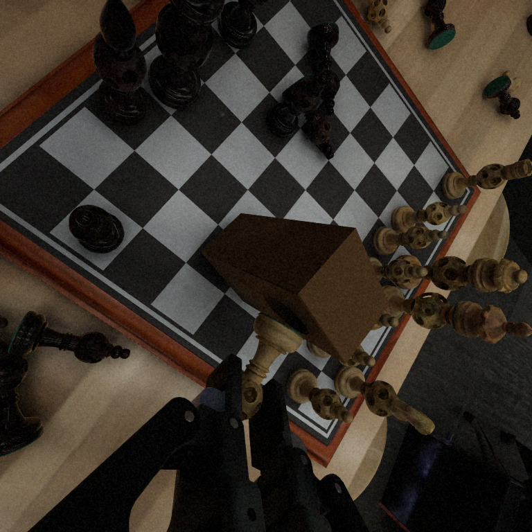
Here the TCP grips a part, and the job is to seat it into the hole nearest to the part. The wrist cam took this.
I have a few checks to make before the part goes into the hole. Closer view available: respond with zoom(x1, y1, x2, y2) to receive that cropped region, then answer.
zoom(190, 250, 340, 400)
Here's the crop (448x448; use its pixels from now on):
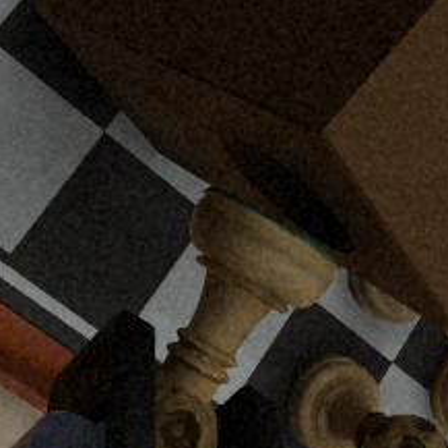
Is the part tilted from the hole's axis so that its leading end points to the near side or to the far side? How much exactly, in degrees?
near side, 4°
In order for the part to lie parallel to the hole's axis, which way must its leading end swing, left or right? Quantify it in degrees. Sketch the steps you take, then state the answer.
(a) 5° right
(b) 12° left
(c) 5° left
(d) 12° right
Leading end at (273, 224)
30 mm back along its center line: (191, 374)
If it were straight, that would be at (162, 352)
The difference has a component of 35.7 px right
At about 5.78 px/mm, that's 35.7 / 5.78 = 6.2 mm
Its rear end leans asin(6.2 / 30) = 12° that way, so its leading end points left
Final answer: d
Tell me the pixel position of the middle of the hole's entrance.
(284, 193)
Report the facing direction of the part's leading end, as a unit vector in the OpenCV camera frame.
[0.50, -0.83, 0.25]
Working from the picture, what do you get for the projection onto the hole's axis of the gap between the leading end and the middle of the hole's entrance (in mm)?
6.6 mm
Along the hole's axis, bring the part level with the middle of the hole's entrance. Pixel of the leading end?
(295, 197)
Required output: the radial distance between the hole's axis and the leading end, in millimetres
4.2 mm
